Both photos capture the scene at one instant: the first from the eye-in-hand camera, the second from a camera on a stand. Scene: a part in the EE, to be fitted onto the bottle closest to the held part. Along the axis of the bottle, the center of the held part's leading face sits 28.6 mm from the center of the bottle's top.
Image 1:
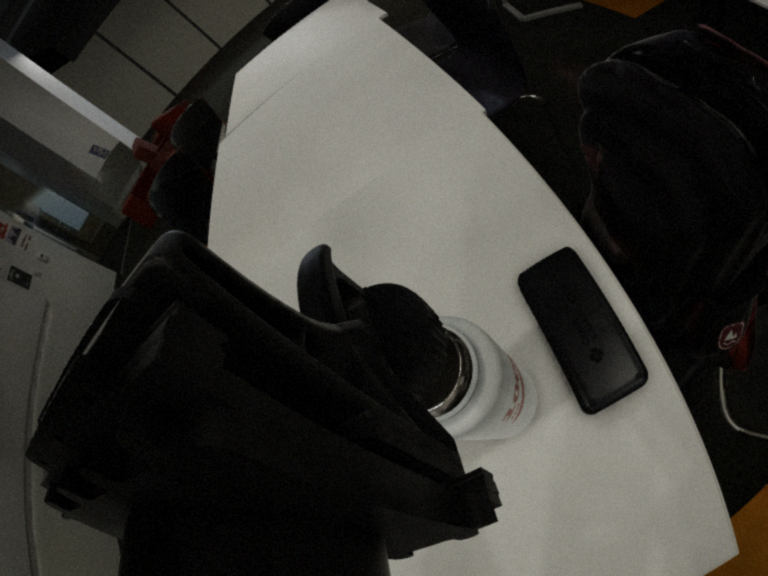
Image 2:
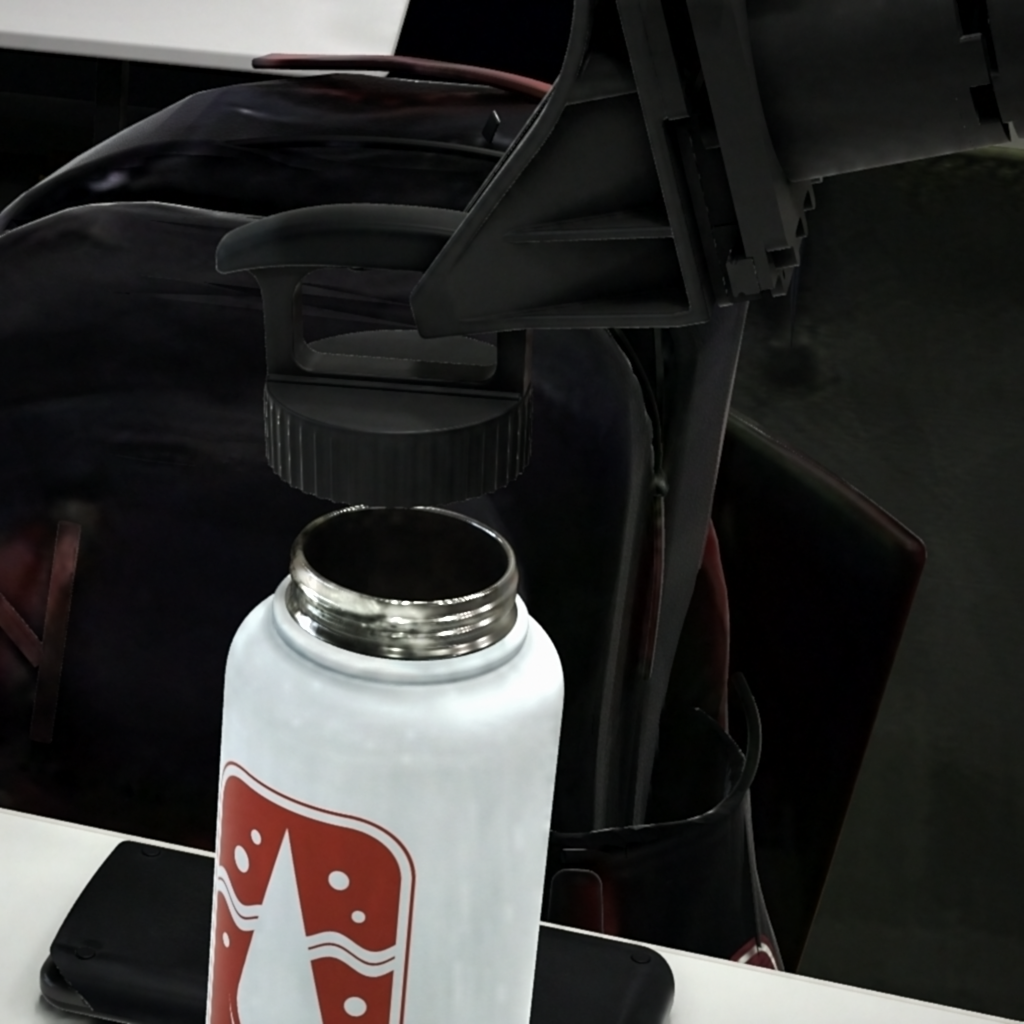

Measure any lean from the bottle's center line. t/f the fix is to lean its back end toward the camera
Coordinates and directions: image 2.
true
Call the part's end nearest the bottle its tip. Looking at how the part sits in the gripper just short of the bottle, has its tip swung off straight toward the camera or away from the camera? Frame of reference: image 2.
Its tip has swung 2° toward the camera.
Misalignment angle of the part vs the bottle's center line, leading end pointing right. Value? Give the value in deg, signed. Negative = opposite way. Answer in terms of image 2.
4
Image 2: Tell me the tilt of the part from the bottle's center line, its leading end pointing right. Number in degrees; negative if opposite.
4
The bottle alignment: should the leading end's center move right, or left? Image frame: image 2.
Right
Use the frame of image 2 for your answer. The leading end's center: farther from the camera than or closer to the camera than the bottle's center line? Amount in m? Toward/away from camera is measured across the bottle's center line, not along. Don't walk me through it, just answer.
Closer, 0.0011 m
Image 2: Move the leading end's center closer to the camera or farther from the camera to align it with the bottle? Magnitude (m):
Farther, 0.0011 m
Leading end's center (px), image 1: x=391, y=353
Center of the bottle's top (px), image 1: x=417, y=367
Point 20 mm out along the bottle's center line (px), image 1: x=402, y=361
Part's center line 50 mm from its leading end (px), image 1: x=335, y=321
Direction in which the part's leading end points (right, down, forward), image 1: [0.52, 0.43, 0.74]
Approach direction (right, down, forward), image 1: [0.51, 0.37, 0.78]
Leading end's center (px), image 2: x=398, y=454
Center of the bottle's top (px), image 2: x=405, y=551
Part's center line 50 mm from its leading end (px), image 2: x=398, y=273
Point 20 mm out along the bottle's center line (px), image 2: x=411, y=483
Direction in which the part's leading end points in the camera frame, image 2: [-0.01, 0.91, 0.42]
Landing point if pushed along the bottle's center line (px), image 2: x=390, y=551
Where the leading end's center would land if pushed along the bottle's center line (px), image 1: x=413, y=363
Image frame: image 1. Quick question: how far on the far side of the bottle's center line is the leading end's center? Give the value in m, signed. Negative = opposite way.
0.0040
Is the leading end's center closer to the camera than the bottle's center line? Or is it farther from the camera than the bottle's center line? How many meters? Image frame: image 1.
Farther, 0.0040 m
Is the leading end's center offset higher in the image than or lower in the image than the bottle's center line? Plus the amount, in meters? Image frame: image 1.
Higher, 0.0011 m
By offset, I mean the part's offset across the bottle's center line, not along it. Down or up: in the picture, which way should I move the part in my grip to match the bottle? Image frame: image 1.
down
